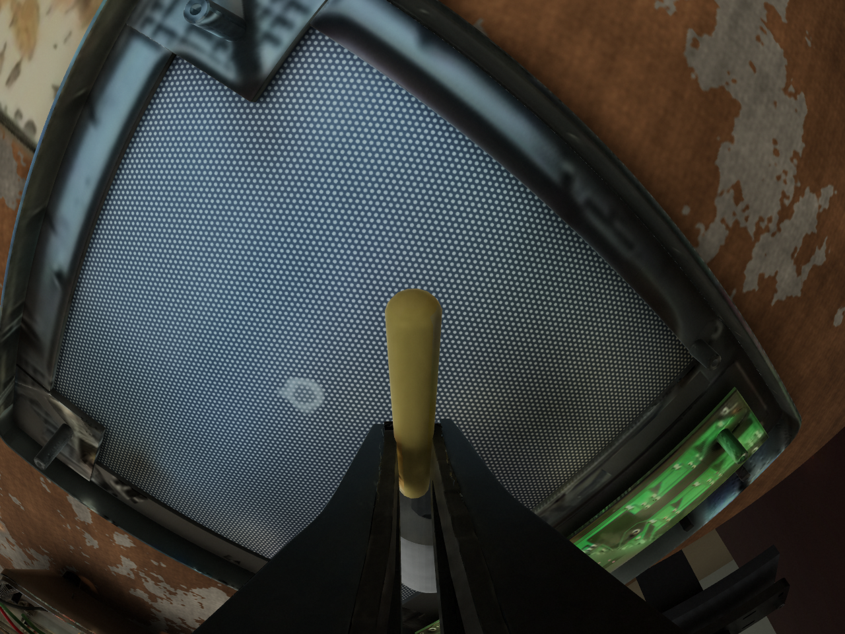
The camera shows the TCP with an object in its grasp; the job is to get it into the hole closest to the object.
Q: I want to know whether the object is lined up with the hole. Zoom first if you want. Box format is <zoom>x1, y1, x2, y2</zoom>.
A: <zoom>330, 390, 490, 550</zoom>
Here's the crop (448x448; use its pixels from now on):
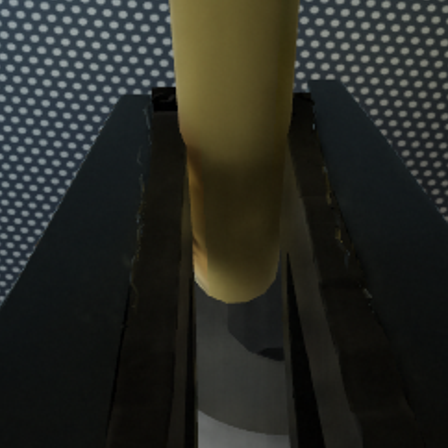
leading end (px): (235, 271)
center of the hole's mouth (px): (286, 301)
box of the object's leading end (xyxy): [195, 236, 274, 306]
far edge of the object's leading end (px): (235, 235)
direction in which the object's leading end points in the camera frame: [-0.01, 0.69, 0.72]
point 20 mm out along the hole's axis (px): (289, 191)
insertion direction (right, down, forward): [0.00, 0.78, 0.62]

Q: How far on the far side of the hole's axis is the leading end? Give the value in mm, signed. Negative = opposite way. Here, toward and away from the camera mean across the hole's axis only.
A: 0.1

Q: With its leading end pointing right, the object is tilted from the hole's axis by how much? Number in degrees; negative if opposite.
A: -1

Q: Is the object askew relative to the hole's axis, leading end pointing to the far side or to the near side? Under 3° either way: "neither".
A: far side

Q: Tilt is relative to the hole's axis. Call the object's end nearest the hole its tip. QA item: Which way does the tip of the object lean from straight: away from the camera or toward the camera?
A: The tip leans 8° away from the camera.
